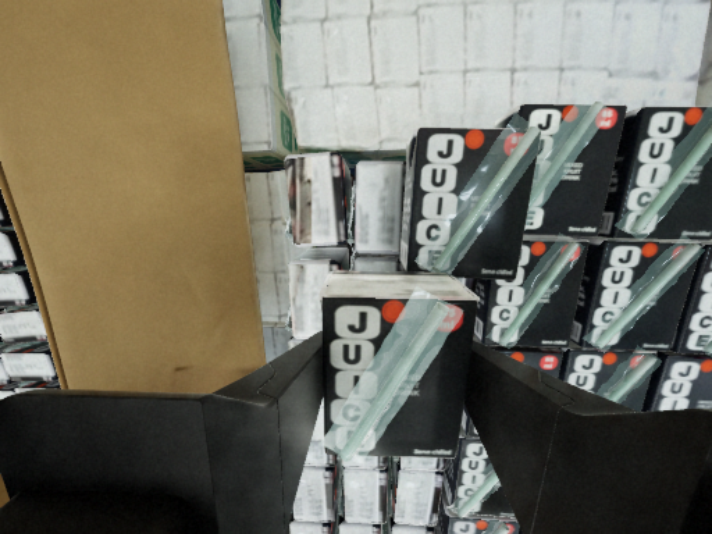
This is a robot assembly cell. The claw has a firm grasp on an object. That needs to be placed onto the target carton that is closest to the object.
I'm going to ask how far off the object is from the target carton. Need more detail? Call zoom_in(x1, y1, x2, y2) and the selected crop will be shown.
zoom_in(280, 270, 480, 470)
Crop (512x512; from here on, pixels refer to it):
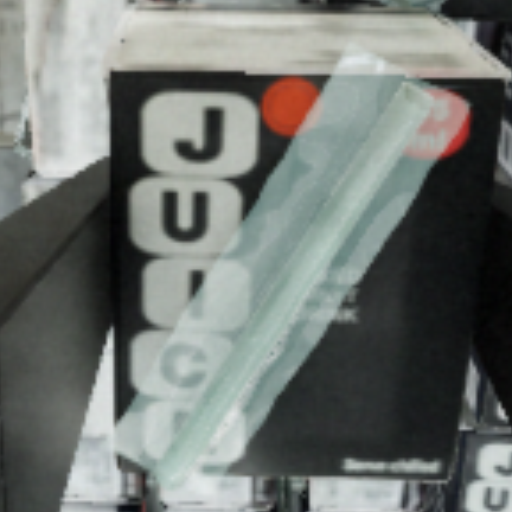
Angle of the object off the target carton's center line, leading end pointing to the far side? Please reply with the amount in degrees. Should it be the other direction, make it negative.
-2
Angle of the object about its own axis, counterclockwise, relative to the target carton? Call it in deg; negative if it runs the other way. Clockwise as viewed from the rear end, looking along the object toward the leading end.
+1
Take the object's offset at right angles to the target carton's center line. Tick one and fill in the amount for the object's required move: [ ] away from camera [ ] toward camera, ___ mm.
Toward camera, 3 mm
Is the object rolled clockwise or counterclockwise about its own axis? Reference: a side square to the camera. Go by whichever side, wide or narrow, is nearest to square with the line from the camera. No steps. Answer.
clockwise
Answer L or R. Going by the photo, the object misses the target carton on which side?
R
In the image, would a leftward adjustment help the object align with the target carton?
Yes
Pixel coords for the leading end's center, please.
[272, 168]
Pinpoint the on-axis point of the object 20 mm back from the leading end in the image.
[285, 237]
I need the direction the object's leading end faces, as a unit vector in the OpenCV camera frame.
[0.02, -0.25, 0.97]
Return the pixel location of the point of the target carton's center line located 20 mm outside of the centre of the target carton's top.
[256, 110]
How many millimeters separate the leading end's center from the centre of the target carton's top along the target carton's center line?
39 mm
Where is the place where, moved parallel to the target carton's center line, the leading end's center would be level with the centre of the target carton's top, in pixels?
[262, 88]
